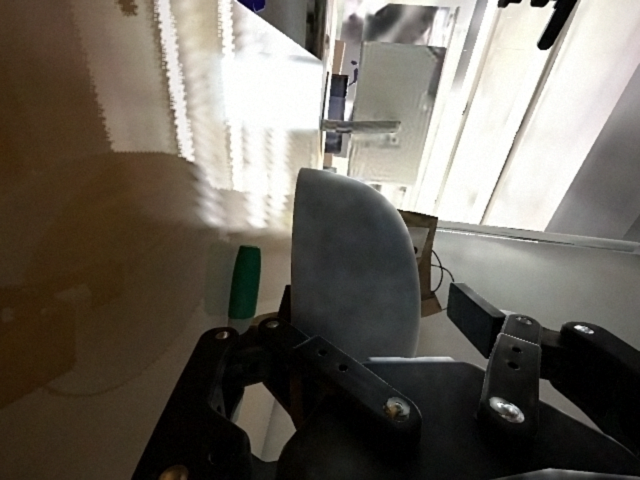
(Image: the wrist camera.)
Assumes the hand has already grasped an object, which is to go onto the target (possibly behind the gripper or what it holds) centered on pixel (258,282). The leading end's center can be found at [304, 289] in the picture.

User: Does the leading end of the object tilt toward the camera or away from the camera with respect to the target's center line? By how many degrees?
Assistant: toward, 0.7 degrees

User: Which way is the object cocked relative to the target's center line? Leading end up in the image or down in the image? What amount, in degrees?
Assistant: down, 7.7 degrees

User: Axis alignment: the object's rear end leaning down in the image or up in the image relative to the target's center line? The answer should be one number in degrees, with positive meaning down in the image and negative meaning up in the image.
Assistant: -7.7

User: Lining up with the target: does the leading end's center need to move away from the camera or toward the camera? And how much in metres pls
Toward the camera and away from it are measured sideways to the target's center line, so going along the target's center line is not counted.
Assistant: Can't tell exactly from this view: somewhere between 0.0040 m toward and 0.0090 m away. A closer look or another angle would help.
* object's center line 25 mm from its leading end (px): [337, 289]
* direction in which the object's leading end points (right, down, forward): [-1.00, 0.01, 0.01]
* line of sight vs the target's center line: 75.4 degrees
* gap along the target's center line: 0.0357 m
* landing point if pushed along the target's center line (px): [257, 283]
